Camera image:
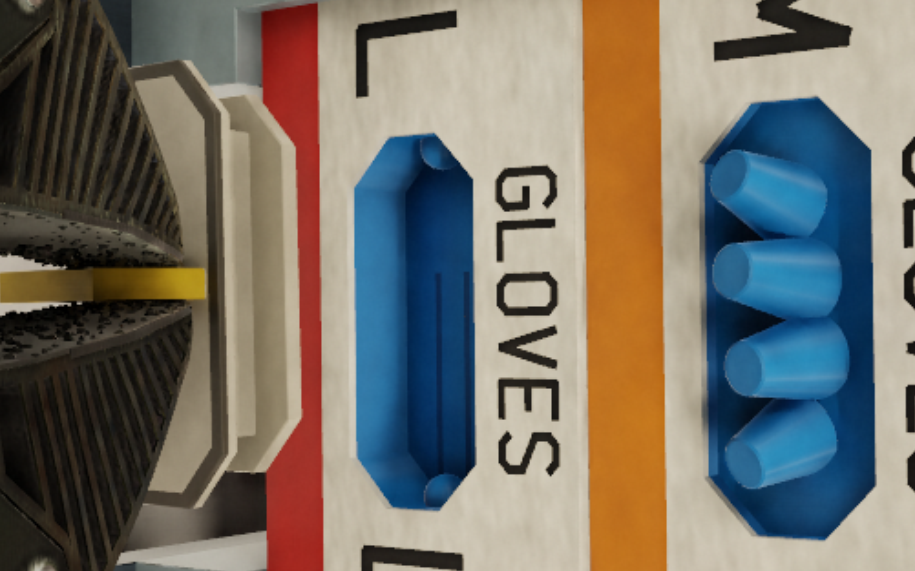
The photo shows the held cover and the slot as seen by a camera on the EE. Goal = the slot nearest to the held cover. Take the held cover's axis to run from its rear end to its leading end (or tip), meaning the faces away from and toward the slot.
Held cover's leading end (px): (238, 284)
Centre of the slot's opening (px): (410, 321)
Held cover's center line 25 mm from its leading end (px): (73, 286)
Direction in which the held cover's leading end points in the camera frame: [0.60, -0.02, 0.80]
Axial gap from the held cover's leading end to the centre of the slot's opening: 35.9 mm
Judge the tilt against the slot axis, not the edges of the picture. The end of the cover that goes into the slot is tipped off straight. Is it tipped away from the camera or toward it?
toward
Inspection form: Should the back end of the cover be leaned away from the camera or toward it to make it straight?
The back end should be leaned 3° toward the camera.
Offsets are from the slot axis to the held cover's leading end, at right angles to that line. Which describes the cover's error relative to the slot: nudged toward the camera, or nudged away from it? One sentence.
It's nudged toward the camera.
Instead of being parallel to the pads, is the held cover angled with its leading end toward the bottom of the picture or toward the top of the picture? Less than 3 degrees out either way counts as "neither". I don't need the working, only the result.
neither
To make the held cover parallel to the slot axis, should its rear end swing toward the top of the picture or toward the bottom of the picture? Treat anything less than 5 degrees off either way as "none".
none
